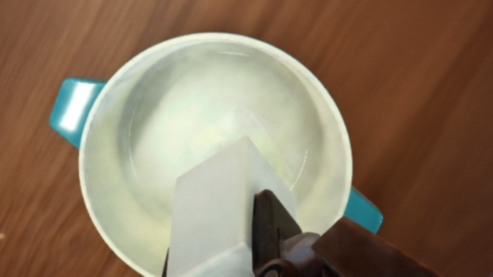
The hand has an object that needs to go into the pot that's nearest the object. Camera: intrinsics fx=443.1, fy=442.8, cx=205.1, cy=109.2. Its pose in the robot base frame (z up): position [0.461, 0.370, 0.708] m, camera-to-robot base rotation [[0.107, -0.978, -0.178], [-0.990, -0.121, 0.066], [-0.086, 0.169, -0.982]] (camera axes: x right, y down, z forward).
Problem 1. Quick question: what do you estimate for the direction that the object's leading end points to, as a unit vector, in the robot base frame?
[0.23, 0.03, -0.97]
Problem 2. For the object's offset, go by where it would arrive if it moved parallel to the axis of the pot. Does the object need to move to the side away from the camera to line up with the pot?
Yes
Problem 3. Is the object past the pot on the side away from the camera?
No
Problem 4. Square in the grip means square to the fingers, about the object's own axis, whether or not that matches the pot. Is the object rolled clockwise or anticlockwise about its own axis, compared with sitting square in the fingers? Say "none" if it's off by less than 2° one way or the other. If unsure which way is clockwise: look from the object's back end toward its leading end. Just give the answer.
none
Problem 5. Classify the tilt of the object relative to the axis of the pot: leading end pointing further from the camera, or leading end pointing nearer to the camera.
nearer
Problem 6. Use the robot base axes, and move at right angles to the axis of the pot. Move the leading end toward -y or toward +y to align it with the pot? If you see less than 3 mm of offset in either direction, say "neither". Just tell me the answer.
+y
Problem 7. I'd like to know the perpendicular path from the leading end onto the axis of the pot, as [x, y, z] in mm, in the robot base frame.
[-1.4, 11.2, 0.0]
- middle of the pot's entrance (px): (211, 172)
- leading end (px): (235, 187)
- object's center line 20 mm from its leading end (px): (235, 218)
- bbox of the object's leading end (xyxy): [174, 133, 296, 236]
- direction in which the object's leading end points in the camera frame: [0.07, -0.39, 0.92]
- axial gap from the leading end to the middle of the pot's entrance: 20 mm
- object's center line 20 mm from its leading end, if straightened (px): (234, 206)
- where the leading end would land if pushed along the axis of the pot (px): (236, 172)
